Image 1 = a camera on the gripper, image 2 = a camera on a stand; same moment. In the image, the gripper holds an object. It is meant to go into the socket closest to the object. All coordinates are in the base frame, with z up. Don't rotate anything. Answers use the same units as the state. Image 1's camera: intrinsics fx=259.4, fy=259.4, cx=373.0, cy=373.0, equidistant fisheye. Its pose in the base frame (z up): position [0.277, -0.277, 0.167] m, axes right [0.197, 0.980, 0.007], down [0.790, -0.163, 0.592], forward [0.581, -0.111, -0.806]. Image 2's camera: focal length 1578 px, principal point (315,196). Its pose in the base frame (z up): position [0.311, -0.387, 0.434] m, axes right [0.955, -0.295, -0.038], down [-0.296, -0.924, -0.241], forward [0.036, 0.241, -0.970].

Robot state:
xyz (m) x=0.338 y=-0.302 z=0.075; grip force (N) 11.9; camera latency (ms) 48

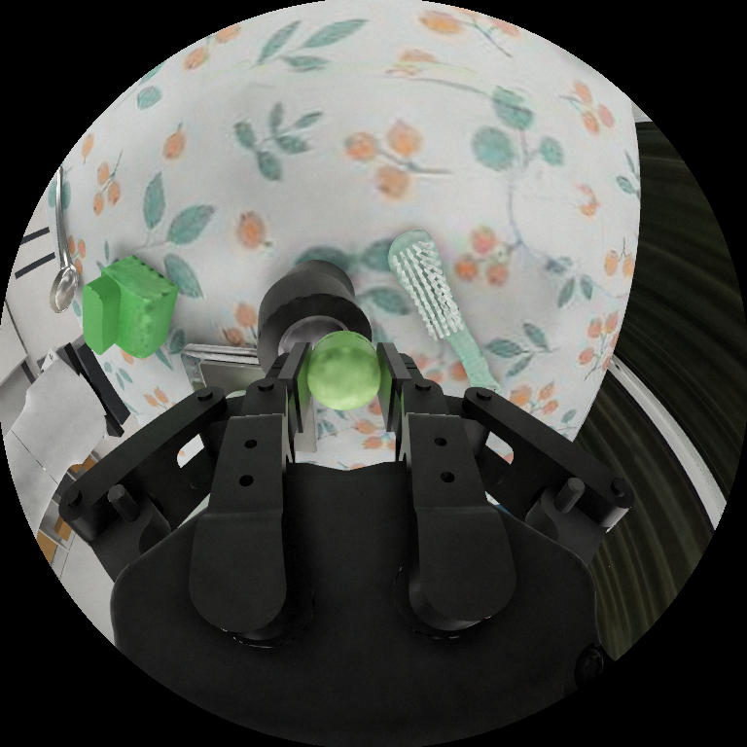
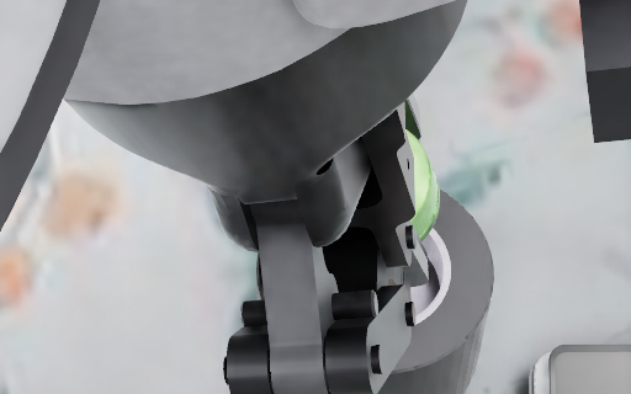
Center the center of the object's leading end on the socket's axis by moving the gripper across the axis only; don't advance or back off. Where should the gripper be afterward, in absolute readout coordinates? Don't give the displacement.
x=0.335 y=-0.312 z=0.079

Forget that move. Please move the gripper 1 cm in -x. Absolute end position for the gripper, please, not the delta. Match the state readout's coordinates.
x=0.328 y=-0.302 z=0.075
